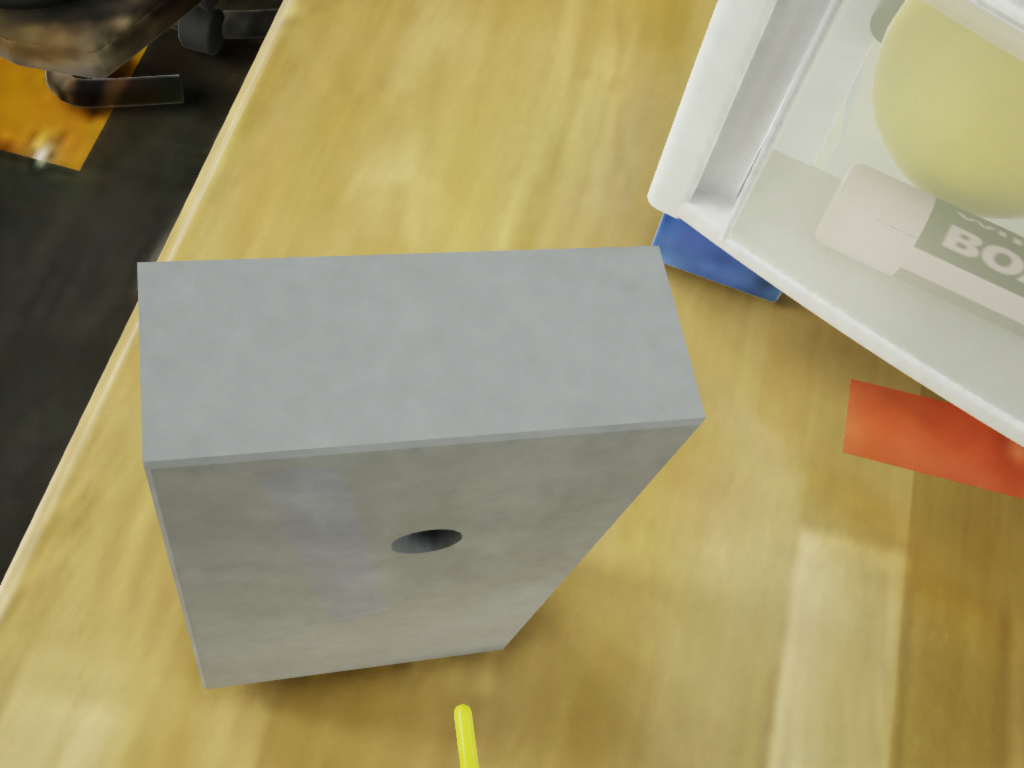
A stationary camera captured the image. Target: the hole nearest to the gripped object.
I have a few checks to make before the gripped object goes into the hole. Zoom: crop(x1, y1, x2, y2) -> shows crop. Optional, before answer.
crop(230, 408, 590, 768)
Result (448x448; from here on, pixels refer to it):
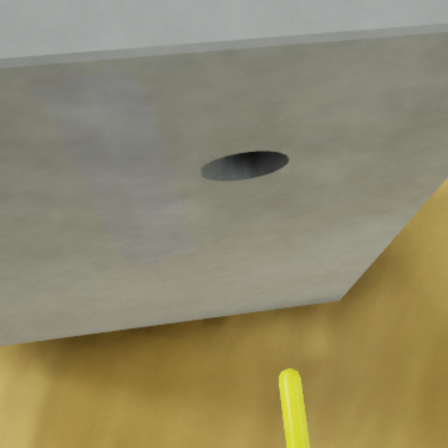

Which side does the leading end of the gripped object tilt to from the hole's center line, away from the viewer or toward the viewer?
Toward

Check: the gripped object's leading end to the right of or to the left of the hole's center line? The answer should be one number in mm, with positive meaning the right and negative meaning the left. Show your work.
Leading end at (288, 368), hole at (244, 166)
Gap along the axis ≈ 22.8 mm
Pushed straight in, it lands at (259, 174)
Its miss has a component of 13.8 px to the right
Scale that way ≈ 8.47 px/mm
Offset = 13.8 / 8.47 = 1.6 mm
=> 1.6

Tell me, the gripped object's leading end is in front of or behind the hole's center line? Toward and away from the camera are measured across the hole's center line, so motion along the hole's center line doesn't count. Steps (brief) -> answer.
Leading end at (288, 368), hole at (244, 166)
Gap along the axis ≈ 22.8 mm
Pushed straight in, it lands at (259, 174)
Its miss has a component of 10.2 px away from the viewer
Scale that way ≈ 2.45 px/mm
Offset = 10.2 / 2.45 = 4.2 mm
=> Behind

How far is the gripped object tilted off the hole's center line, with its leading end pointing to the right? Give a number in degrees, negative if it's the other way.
1
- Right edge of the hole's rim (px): (289, 159)
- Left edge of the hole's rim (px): (198, 173)
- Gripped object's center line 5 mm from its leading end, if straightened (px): (295, 414)
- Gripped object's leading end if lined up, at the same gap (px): (272, 365)
